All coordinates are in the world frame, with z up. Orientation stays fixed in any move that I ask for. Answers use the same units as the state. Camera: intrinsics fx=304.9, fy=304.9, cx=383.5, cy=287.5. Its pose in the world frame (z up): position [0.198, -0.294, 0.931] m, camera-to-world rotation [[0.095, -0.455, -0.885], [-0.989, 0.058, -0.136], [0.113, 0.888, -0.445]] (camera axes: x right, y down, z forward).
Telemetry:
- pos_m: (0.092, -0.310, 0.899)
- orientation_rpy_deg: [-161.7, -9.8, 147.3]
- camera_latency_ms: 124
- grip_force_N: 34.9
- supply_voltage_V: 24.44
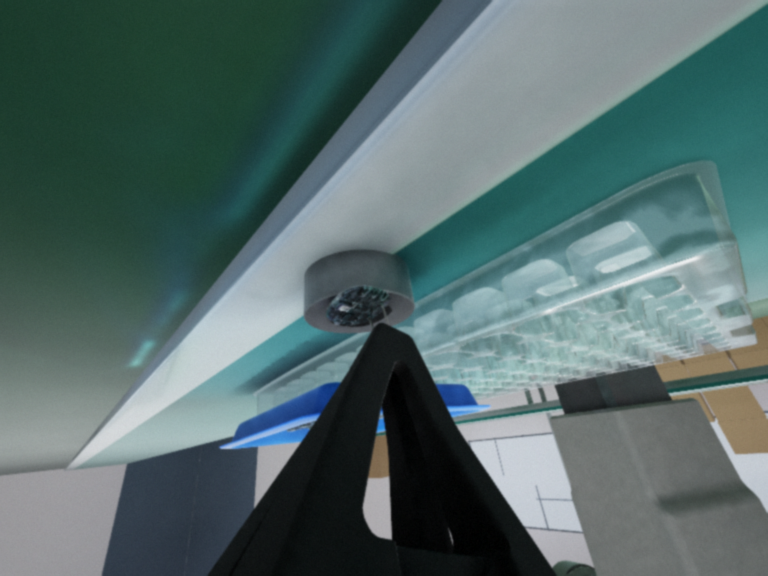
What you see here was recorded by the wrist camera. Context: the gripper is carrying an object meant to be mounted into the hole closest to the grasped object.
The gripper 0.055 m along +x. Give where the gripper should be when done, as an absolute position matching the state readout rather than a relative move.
(0.147, -0.310, 0.899)
